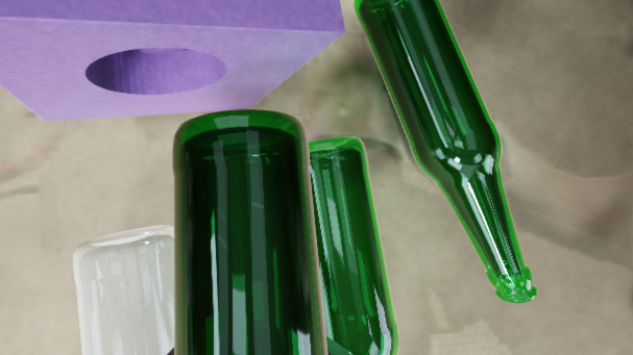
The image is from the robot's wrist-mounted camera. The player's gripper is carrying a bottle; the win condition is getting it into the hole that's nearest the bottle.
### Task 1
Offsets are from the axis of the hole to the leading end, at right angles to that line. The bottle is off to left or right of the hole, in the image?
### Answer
Right
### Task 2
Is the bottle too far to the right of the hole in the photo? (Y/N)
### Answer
Y
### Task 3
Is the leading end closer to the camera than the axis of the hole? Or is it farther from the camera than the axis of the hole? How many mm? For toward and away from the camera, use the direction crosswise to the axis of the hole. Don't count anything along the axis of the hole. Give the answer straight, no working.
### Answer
closer, 7 mm
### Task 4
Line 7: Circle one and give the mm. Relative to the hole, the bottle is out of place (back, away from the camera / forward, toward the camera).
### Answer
Forward, toward the camera, 7 mm
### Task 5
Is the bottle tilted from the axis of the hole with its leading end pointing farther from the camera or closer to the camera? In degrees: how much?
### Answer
farther, 5 degrees
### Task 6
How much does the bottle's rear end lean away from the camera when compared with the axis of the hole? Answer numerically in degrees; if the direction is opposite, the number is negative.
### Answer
-5
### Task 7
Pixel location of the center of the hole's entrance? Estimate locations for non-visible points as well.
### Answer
(160, 75)
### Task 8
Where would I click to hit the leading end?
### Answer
(240, 125)
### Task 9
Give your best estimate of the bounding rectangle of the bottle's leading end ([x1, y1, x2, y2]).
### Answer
[179, 106, 298, 139]
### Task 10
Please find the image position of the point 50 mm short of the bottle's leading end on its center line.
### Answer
(245, 227)
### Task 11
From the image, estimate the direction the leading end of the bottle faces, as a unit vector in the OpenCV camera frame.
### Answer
[-0.07, -0.97, 0.23]
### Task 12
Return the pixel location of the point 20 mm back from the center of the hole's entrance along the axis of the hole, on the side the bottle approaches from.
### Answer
(164, 112)
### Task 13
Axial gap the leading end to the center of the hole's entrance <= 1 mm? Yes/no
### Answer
no
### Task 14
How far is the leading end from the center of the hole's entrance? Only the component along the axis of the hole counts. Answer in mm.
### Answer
32 mm
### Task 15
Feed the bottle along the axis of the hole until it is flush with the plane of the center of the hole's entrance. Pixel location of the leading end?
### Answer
(232, 65)
